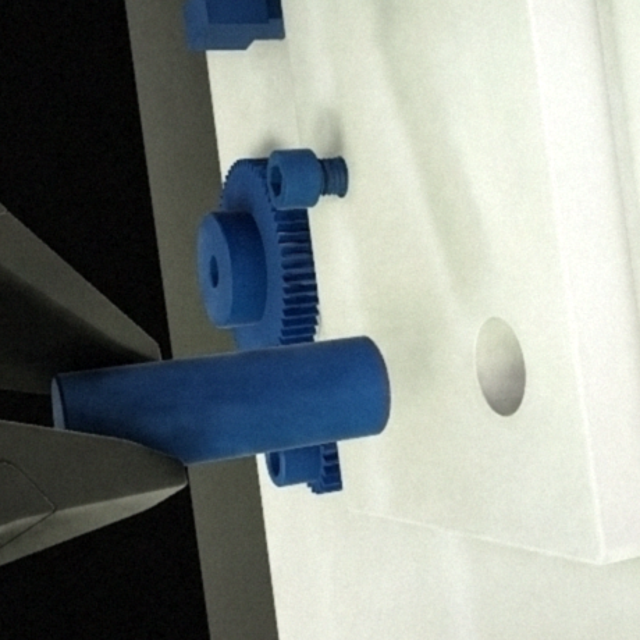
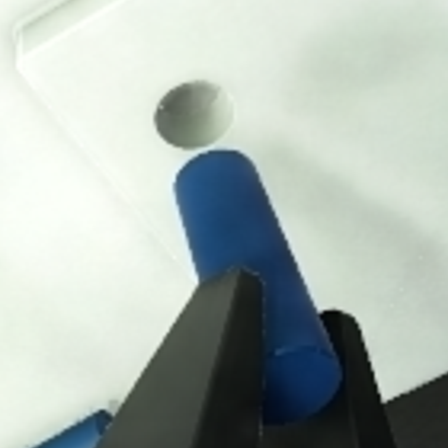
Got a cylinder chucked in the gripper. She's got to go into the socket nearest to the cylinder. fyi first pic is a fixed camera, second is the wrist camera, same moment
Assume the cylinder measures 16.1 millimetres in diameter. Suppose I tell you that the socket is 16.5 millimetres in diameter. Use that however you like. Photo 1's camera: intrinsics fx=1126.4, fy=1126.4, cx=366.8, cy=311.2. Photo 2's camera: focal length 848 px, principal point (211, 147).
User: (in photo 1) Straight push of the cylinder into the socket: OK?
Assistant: Yes. It's lined up and straight, so push it straight in.

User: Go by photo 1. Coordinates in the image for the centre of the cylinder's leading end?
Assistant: (372, 384)

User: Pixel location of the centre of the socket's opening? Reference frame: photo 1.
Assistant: (498, 366)

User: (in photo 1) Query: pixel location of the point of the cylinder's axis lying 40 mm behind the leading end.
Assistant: (123, 420)

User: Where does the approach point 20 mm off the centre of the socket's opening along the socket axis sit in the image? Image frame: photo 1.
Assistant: (391, 381)

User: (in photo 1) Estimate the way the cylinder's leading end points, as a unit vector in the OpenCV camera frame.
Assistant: [0.93, -0.11, 0.36]

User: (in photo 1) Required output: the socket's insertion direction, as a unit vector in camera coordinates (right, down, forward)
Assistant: [0.91, -0.10, 0.39]

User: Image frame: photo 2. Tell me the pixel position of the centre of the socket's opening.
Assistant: (195, 116)

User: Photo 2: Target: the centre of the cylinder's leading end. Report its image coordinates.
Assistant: (215, 183)

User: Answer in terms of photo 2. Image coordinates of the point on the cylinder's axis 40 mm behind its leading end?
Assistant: (271, 340)

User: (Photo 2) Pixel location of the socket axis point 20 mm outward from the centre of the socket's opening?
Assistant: (212, 173)

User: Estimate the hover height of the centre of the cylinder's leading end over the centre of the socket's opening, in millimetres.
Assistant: 23.3 mm

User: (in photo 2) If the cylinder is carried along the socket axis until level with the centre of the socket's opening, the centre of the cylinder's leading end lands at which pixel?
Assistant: (195, 115)

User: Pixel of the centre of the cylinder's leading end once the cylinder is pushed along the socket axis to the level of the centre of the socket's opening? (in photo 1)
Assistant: (497, 366)
